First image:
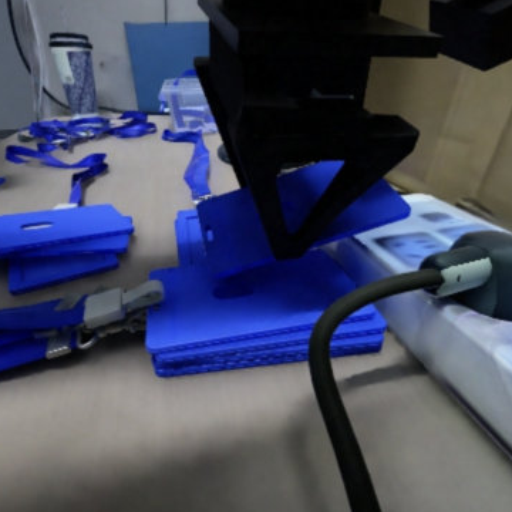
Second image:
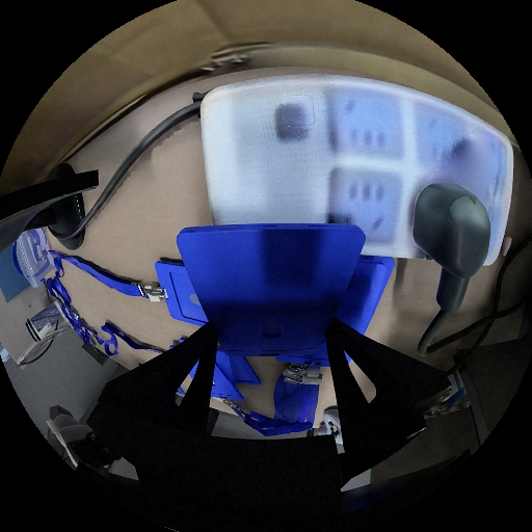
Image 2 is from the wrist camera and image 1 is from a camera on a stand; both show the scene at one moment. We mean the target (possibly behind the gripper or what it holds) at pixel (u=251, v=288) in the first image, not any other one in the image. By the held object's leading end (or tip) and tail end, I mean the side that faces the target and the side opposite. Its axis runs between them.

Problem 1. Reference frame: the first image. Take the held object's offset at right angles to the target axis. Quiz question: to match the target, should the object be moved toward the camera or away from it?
Toward it
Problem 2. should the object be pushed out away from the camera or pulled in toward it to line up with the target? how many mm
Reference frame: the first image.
pulled in toward the camera, 40.8 mm
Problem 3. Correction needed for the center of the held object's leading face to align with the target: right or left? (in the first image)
left
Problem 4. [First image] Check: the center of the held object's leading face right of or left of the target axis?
right
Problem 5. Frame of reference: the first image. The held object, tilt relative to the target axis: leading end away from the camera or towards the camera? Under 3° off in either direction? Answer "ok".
away
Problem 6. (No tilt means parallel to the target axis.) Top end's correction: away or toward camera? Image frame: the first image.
away
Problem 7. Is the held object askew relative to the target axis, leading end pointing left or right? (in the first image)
right
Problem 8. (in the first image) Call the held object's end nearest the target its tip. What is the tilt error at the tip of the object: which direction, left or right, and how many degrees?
Right, 10°
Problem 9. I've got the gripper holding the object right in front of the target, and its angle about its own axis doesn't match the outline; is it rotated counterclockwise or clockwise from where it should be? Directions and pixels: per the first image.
It's rotated 2° clockwise from where it should be.
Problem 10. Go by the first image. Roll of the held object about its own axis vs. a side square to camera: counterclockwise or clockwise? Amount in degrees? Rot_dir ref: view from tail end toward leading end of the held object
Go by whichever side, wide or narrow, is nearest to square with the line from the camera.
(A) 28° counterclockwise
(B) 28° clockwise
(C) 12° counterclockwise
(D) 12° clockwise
C
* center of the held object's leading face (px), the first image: [292, 211]
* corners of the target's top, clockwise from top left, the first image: [148, 269], [323, 247], [380, 312], [144, 350]
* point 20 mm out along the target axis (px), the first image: [250, 255]
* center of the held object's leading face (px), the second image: [271, 313]
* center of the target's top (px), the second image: [322, 326]
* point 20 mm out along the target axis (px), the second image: [321, 347]
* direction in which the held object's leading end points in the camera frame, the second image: [-0.02, -0.68, 0.73]
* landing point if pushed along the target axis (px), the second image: [279, 285]
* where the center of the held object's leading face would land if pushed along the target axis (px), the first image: [290, 252]
